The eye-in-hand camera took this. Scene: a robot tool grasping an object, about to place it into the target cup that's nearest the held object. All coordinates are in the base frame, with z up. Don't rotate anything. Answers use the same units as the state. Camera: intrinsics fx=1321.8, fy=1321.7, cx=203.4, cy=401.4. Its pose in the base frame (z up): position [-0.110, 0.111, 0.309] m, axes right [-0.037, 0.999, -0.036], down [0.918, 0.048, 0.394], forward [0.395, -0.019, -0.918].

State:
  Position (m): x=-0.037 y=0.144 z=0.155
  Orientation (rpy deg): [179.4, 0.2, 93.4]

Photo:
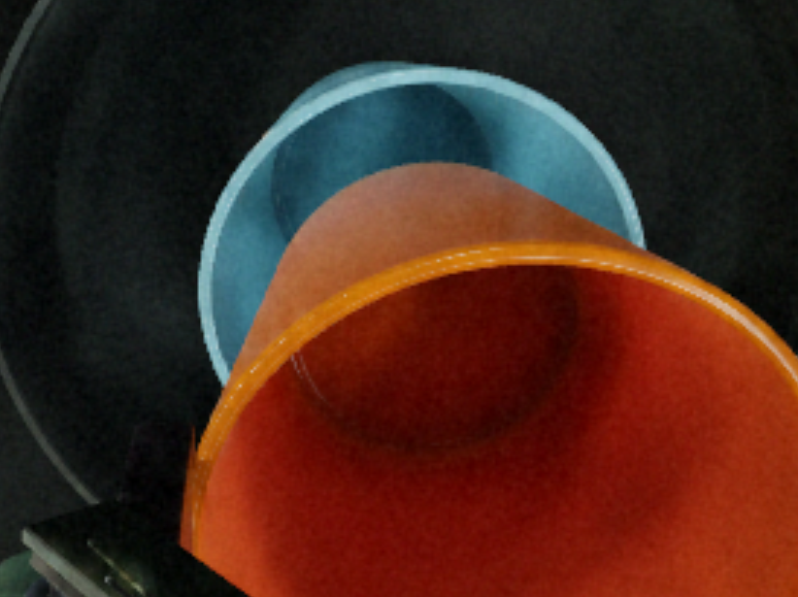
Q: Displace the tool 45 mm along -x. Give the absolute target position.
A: x=-0.082 y=0.144 z=0.155

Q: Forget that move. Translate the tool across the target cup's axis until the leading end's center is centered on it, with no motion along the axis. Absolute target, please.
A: x=-0.040 y=0.143 z=0.155

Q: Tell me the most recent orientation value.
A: [179.4, 0.2, 93.4]
